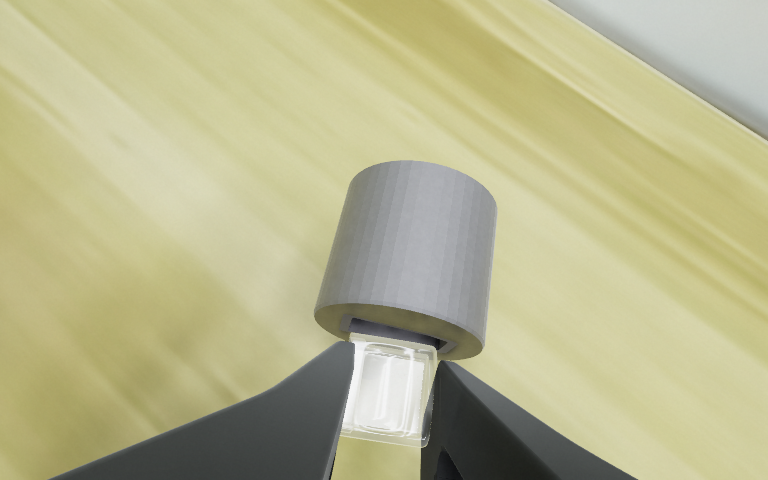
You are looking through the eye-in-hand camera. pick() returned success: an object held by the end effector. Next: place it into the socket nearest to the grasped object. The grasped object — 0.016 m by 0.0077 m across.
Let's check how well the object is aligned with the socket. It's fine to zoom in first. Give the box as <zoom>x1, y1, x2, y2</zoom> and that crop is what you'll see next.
<zoom>330, 250, 520, 440</zoom>
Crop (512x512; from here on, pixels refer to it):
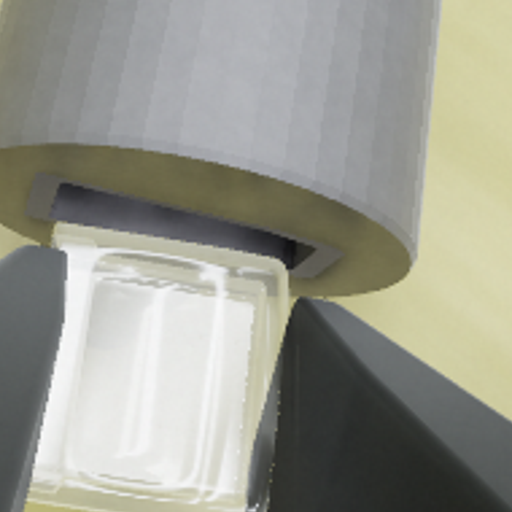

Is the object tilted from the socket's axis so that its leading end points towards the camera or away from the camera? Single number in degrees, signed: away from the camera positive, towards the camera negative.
-1.5

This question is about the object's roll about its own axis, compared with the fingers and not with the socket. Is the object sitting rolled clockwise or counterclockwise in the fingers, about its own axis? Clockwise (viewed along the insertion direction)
Counterclockwise

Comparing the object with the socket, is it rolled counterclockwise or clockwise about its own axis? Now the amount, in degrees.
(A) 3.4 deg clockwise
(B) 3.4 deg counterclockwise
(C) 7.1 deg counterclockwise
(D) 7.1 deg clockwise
C

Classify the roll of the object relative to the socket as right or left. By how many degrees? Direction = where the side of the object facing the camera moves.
7.1 deg left

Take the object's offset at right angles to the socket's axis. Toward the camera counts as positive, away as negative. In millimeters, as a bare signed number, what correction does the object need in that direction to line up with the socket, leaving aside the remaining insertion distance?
-1.5

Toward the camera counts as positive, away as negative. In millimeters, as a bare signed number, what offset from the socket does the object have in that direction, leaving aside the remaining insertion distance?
1.5

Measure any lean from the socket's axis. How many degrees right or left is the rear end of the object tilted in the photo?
3.1° right.

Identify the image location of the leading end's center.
[171, 247]

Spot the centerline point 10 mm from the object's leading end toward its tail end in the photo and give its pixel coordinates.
[150, 402]

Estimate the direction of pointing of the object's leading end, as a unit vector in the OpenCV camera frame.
[0.14, -0.89, 0.43]

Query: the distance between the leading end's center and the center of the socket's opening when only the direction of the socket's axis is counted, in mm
1.7

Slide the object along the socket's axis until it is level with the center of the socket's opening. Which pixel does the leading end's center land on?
[175, 223]
